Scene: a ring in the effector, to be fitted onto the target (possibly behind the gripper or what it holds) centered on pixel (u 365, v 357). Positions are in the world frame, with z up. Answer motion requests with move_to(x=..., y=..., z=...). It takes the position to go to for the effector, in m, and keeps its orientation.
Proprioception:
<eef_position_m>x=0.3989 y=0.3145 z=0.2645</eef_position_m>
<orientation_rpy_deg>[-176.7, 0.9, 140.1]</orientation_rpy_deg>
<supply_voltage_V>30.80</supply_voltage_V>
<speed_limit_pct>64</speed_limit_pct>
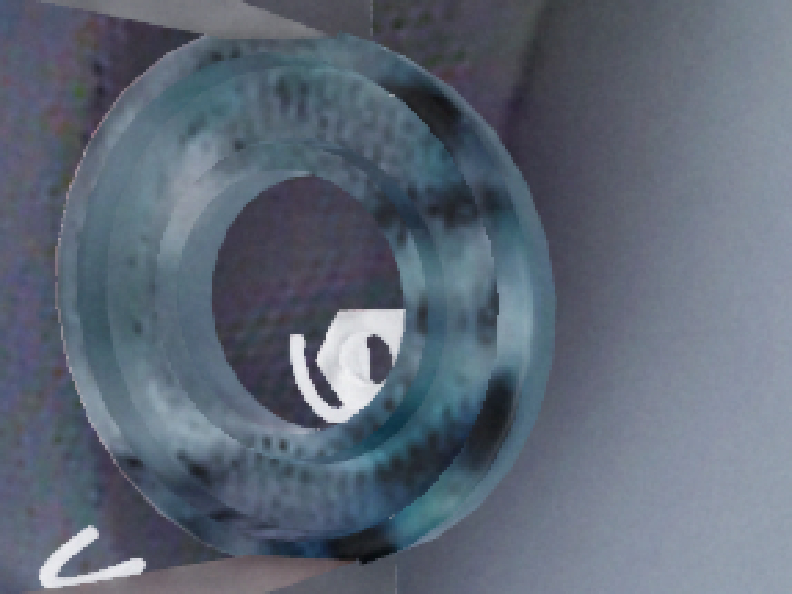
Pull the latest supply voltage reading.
30.80 V
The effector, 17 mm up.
move_to(x=0.3989, y=0.3145, z=0.2815)
